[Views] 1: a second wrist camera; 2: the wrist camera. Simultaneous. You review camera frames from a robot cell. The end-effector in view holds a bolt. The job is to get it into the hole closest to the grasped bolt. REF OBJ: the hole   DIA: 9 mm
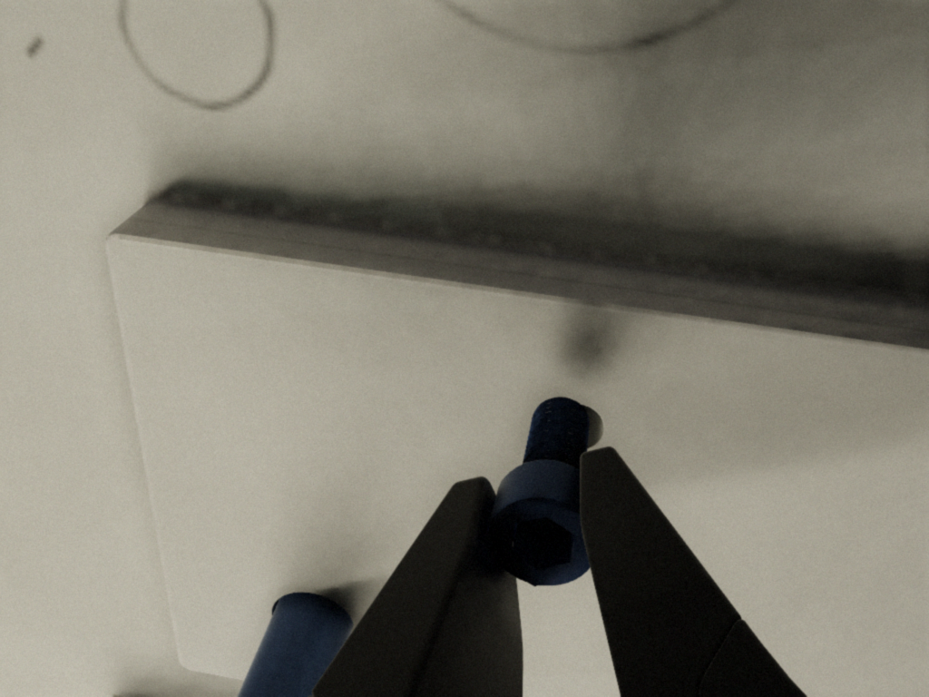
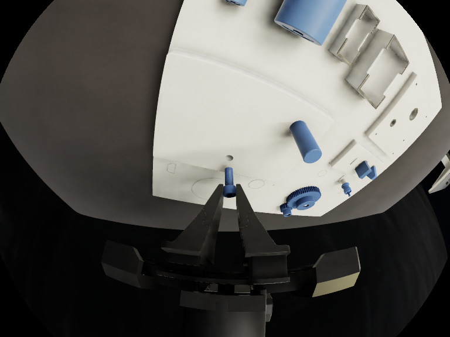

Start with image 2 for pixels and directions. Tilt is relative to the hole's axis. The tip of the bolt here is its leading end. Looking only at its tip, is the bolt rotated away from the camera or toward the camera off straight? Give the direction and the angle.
Toward the camera, 7°
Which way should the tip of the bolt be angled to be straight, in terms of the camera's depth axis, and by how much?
Away from the camera, 7°
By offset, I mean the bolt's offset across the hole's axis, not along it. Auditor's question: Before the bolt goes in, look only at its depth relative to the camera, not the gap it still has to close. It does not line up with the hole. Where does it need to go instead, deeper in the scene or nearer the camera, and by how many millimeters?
Nearer the camera, 8 mm
